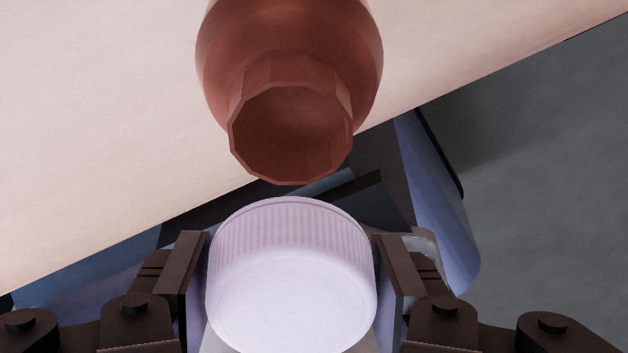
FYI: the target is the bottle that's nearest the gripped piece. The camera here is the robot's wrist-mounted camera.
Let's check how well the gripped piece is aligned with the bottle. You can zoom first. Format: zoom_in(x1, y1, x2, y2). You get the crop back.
zoom_in(180, 13, 520, 353)
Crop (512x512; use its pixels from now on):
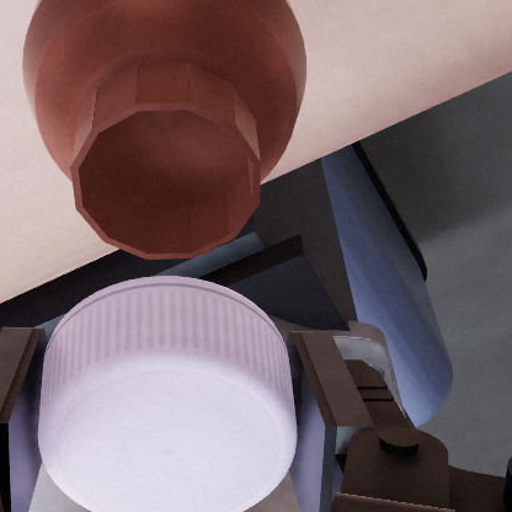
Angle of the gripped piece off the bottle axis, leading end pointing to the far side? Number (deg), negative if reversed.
2
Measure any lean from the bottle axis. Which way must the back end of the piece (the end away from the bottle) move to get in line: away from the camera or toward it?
Away from the camera
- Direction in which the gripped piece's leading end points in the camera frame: [-0.02, -0.59, 0.81]
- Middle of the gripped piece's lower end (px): (166, 367)
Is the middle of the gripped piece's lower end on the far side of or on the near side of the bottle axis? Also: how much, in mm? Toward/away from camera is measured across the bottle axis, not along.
17 mm to the far side
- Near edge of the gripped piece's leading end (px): (167, 271)
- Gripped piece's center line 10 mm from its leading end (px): (166, 409)
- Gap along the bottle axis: 30 mm
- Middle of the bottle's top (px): (166, 186)
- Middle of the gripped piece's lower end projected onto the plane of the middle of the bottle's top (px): (167, 256)
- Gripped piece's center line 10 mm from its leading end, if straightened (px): (166, 411)
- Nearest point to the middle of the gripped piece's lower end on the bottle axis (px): (165, 293)
